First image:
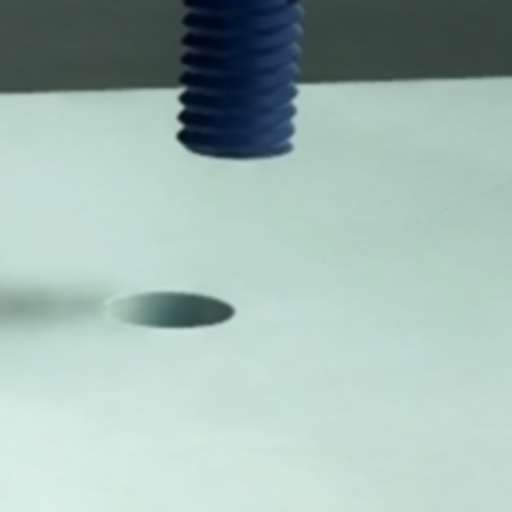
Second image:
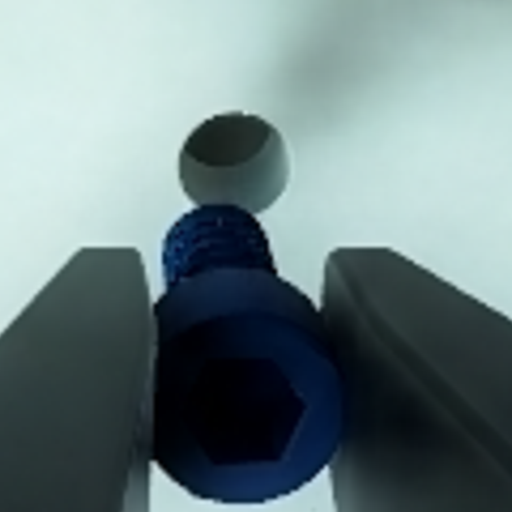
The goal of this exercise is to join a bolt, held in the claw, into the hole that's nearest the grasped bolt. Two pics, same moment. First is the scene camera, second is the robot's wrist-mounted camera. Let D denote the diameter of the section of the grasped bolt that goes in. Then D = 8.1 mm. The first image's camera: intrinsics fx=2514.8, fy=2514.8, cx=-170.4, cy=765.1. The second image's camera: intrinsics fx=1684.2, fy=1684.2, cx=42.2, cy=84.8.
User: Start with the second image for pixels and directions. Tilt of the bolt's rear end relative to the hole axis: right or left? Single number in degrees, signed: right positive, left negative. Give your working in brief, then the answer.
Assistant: Leading end at [215, 251]
20 mm back along its center line: [233, 355]
If it were straight, that would be at [236, 359]
The difference has a component of 2.3 px left
At about 15.59 px/mm, that's 2.3 / 15.59 = 0.1 mm
Its rear end leans asin(0.1 / 20) = 0° that way
Answer: 0
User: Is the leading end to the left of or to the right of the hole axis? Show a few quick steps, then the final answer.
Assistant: Leading end at [215, 251], hole at [234, 166]
Gap along the axis ≈ 11.5 mm
Pushed straight in, it lands at [205, 202]
Its miss has a component of 36.1 px left
Scale that way ≈ 12.22 px/mm
Offset = 36.1 / 12.22 = 3.0 mm
Answer: Left
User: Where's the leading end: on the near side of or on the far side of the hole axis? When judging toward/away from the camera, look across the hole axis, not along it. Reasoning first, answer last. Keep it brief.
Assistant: The second image: leading end at [215, 251], hole at [234, 166]
The first image: leading end at [234, 146], hole at [168, 308]
Let g be the gap along the axis, d the offset away from the second image's camera, and s the offset to the right in the second image
s ≈ -3.0 mm
In the second image it looks 5.8 mm out along the axis: 0.31 g + 0.95 d + 0.03 s = 5.8
In the first image it looks 11.1 mm out along the axis: 0.96 g + 0.22 d + 0.16 s = 11.1
Solving: g = 11.5 mm, d = 2.4 mm
Answer: Far side
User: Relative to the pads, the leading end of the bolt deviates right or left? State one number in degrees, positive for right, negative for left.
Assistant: 3
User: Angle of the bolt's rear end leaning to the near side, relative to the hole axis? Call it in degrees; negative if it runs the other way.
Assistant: 1
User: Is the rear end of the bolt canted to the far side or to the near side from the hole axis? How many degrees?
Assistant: 1° to the near side
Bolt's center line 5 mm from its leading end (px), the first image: [239, 72]
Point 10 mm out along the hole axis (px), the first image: [176, 167]
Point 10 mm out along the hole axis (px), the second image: [245, 205]
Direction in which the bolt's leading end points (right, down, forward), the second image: [0.04, -0.24, 0.97]
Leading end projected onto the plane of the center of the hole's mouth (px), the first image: [223, 308]
